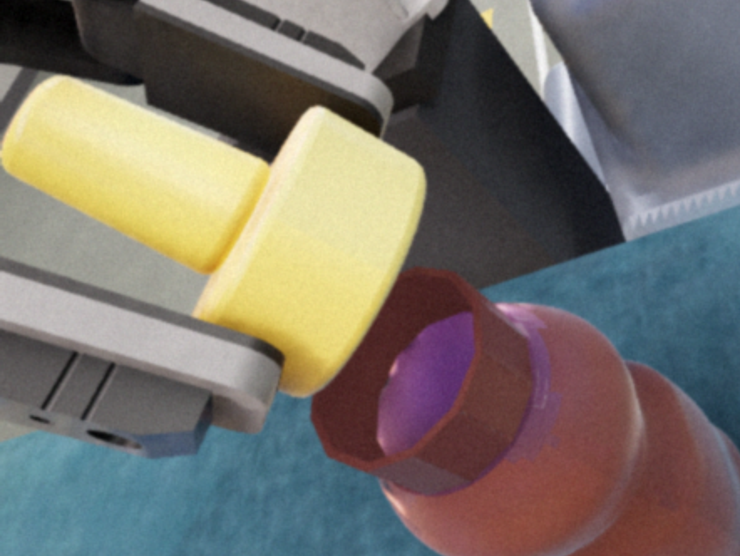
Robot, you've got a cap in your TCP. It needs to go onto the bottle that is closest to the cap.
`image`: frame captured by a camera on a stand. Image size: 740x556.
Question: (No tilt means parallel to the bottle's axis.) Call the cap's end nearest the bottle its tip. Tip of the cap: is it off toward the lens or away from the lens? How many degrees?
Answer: Toward the lens, 24°
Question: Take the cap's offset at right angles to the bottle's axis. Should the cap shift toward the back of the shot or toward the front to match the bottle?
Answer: Toward the front
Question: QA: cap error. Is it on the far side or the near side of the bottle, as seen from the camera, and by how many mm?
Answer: Far side, 5.3 mm
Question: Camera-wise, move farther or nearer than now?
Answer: Nearer
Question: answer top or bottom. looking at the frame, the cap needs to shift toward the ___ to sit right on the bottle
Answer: bottom
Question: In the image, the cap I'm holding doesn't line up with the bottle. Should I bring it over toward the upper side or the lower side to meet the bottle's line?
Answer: lower
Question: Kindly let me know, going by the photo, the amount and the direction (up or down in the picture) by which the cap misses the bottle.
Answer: Up, 8.4 mm
